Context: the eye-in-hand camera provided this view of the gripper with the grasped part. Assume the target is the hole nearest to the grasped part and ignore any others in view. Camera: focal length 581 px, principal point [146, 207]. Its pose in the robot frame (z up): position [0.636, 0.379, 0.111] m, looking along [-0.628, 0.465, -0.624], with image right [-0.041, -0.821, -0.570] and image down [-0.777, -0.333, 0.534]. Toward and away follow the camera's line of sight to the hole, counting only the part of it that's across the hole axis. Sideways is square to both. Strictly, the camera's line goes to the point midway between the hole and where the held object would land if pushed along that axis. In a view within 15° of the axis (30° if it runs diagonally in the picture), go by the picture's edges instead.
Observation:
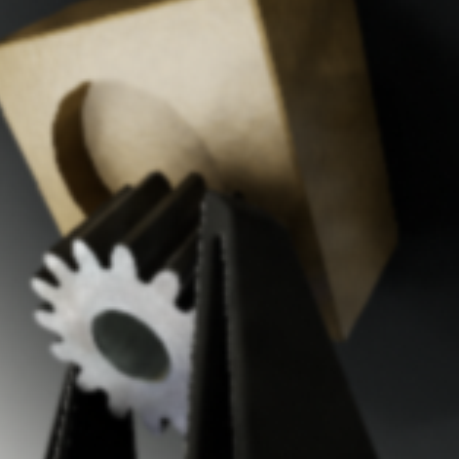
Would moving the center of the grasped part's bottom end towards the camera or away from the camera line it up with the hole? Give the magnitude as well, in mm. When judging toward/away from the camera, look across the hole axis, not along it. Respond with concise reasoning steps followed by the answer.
Leading end at [195, 265], hole at [133, 181]
Gap along the axis ≈ 4.4 mm
Pushed straight in, it lands at [207, 252]
Its miss has a component of 1.6 px towards the camera
Scale that way ≈ 3.13 px/mm
Offset = 1.6 / 3.13 = 0.5 mm
Final answer: Away, 0.5 mm

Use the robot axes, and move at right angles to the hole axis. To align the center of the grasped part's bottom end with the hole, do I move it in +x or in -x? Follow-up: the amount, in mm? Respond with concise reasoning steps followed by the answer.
Move down in the image ≈ -20.8 mm, along [-0.55, -0.83, 0.00]
Move away from the camera ≈ 0.5 mm, along [-0.83, 0.55, 0.00]
x: -20.8 × -0.55 + 0.5 × -0.83 = 11.0 mm
Final answer: +x, 11.0 mm

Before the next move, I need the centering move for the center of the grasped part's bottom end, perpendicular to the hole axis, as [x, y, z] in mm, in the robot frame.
[11.1, 17.6, 0.0]

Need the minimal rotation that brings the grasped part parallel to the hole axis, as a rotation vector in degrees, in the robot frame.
[-5, -6, 0]

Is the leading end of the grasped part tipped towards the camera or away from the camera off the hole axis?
Away

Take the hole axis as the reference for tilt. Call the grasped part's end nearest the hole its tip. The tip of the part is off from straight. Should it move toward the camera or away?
toward

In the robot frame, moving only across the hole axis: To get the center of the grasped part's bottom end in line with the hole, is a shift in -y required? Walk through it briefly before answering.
Move down in the image ≈ -20.8 mm, along [-0.55, -0.83, 0.00]
Move away from the camera ≈ 0.5 mm, along [-0.83, 0.55, 0.00]
y: -20.8 × -0.83 + 0.5 × 0.55 = 17.5 mm
Final answer: No
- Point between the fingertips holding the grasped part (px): [162, 272]
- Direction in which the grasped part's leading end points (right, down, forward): [0.51, -0.48, 0.72]
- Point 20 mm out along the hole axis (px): [70, 236]
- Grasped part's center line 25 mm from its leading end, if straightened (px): [120, 352]
